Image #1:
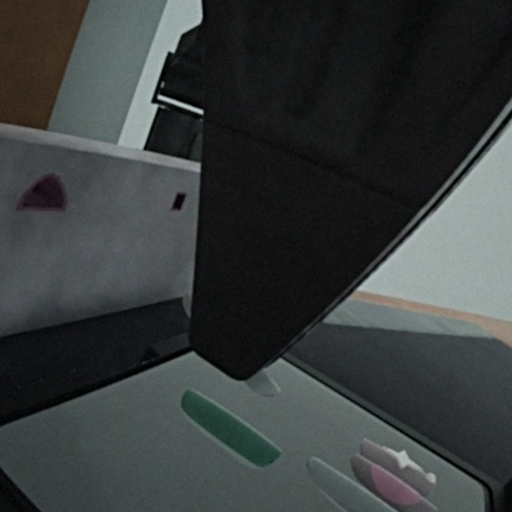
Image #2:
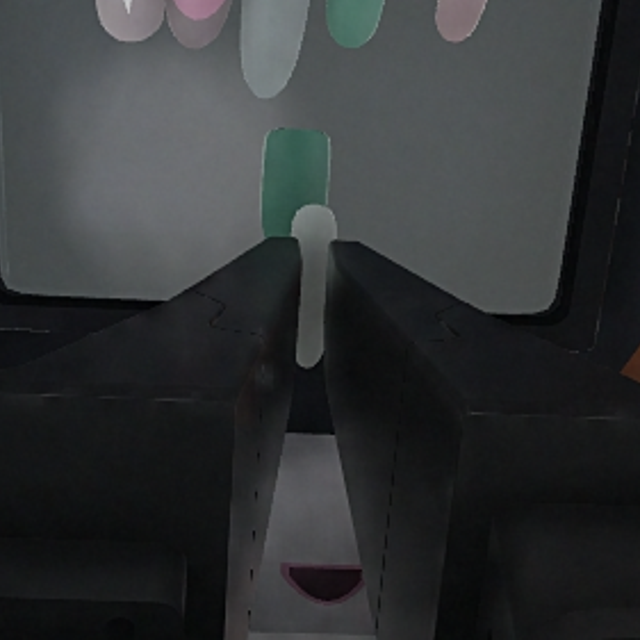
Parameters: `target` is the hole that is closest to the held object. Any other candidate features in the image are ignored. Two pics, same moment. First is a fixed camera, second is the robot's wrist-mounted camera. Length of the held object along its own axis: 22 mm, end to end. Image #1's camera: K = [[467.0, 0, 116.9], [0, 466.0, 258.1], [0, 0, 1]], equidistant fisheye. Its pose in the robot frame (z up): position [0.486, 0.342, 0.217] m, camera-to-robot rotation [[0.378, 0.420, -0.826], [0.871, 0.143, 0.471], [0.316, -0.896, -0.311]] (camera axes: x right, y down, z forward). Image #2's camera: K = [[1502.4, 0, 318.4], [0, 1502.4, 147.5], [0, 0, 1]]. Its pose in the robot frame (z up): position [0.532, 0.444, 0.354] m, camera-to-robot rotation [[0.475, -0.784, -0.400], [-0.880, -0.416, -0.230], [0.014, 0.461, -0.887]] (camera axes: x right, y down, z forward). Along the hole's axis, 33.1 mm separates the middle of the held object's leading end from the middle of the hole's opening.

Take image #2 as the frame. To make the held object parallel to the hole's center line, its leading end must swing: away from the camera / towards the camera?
Away
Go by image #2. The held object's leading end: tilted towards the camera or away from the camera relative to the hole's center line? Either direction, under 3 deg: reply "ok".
Towards
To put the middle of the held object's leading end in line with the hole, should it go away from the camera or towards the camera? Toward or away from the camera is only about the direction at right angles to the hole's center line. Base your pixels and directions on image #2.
Towards
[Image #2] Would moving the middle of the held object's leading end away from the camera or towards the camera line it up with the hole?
Towards
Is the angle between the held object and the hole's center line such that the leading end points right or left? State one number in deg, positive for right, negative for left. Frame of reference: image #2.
1
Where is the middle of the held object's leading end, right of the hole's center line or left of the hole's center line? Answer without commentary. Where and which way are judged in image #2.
Left
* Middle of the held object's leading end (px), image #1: (185, 294)
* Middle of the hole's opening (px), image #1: (46, 192)
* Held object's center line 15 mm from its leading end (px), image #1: (247, 361)
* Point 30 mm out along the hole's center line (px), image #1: (166, 260)
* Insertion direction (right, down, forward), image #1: [-0.71, -0.44, 0.55]
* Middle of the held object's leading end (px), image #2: (306, 366)
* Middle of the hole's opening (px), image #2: (326, 584)
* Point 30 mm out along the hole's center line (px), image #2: (340, 410)
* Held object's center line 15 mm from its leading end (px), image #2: (312, 256)
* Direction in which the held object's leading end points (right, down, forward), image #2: [-0.05, 0.98, 0.20]
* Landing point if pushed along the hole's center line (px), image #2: (293, 558)
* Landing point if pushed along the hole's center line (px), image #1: (56, 216)
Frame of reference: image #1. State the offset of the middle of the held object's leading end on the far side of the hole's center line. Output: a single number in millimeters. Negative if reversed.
6
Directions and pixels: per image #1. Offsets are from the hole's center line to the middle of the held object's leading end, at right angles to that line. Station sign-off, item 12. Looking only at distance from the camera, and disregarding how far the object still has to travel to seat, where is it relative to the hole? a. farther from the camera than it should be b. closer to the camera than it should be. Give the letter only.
a
